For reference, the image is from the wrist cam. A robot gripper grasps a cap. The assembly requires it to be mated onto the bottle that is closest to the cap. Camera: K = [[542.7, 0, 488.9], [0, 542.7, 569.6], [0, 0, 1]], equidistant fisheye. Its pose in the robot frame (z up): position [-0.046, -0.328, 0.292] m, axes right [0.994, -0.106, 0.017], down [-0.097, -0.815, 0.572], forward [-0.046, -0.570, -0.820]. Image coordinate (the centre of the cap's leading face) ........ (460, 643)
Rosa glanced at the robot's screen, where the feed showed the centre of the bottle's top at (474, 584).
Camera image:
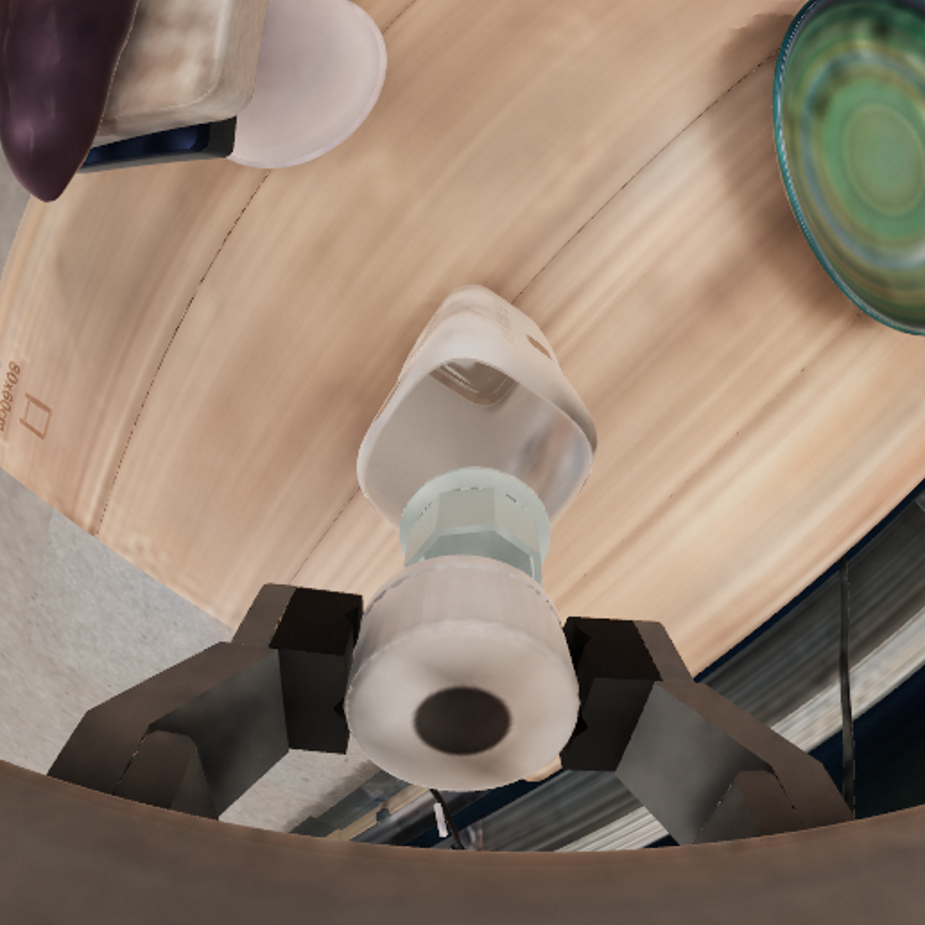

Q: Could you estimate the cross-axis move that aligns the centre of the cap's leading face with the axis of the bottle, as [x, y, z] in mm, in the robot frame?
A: [2.0, -0.9, 0.0]
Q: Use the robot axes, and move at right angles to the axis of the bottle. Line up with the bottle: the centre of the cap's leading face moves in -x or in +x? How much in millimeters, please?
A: 2 mm +x
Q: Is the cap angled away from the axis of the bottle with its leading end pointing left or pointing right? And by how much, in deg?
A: 2 deg left
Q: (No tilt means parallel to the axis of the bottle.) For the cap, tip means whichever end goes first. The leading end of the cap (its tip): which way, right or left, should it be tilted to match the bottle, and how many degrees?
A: Right, 2°
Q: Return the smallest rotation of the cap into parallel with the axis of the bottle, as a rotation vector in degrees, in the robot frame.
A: [5, -3, 0]
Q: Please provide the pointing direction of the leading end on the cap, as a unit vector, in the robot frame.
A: [-0.05, -0.09, -0.99]
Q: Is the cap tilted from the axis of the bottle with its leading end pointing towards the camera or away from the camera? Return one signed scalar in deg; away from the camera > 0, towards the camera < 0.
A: 6
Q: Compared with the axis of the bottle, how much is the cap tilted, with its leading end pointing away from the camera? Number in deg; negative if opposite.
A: 6
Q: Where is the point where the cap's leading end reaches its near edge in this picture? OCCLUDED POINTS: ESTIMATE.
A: (461, 553)
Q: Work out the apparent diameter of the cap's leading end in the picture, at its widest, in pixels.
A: 201
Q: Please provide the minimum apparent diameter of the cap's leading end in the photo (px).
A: 162
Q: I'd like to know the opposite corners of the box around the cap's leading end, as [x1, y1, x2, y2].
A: [360, 553, 560, 715]
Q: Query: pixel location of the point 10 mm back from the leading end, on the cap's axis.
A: (461, 685)
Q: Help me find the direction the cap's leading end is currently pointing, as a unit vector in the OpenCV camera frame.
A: [-0.05, -0.49, 0.87]
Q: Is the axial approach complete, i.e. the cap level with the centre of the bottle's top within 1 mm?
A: no
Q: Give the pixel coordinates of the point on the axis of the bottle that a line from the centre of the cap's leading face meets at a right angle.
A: (473, 646)
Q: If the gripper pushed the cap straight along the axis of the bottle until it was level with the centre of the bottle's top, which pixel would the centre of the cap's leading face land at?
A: (462, 581)
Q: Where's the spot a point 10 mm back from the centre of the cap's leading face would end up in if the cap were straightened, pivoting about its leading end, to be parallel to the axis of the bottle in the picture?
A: (459, 690)
